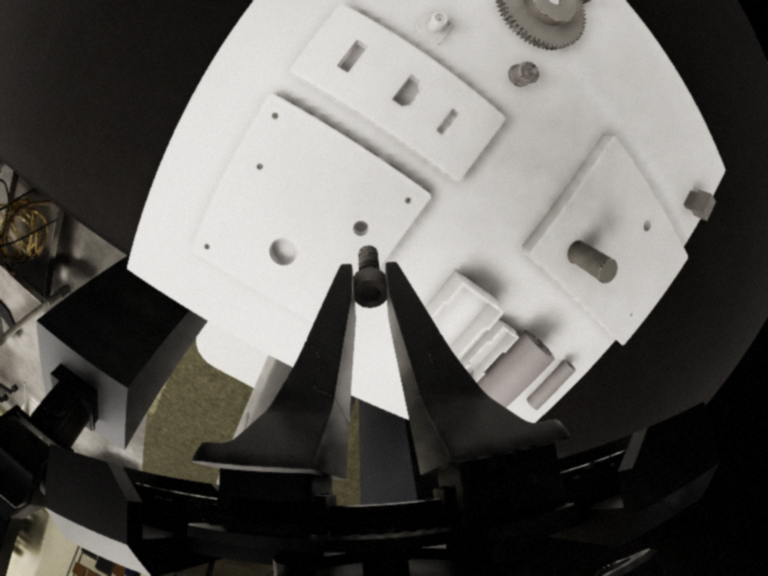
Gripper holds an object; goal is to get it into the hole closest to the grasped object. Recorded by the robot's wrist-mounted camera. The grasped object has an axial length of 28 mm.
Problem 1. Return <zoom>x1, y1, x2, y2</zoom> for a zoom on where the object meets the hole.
<zoom>300, 150, 430, 280</zoom>
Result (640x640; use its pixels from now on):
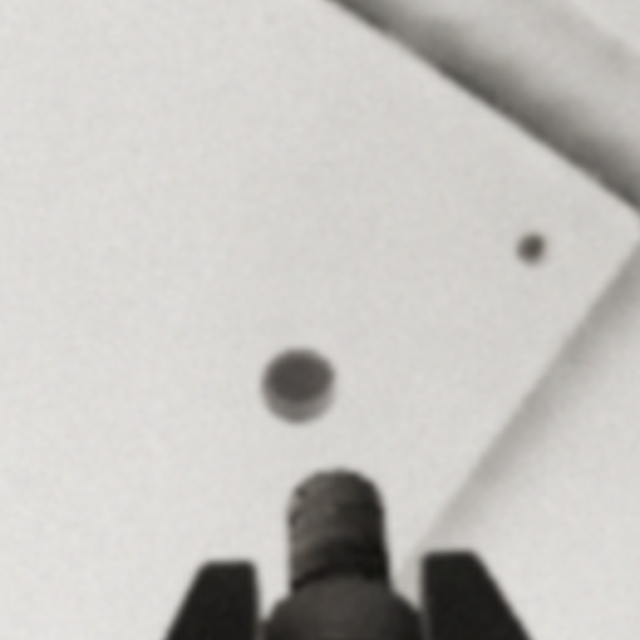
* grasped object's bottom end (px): (335, 507)
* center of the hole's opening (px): (299, 386)
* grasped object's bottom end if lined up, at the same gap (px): (300, 551)
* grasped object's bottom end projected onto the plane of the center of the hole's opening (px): (324, 353)

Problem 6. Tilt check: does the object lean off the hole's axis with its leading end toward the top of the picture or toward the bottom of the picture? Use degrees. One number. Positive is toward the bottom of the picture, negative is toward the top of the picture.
-12
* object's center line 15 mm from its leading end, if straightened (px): (339, 570)

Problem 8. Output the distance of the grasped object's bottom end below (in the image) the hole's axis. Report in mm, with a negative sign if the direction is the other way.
-3.9

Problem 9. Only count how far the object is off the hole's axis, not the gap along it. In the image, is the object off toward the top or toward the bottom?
Top
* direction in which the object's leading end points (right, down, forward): [-0.07, -0.60, 0.80]

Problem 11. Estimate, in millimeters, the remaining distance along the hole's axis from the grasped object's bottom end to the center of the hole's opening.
Hard to tell from nearly end-on: probably 49 to 69 mm. A look from the side would settle it.
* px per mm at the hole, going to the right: 8.5

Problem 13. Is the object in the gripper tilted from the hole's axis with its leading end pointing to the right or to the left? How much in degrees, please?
0°

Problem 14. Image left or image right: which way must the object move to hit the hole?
Image left

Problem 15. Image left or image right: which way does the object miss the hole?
Image right
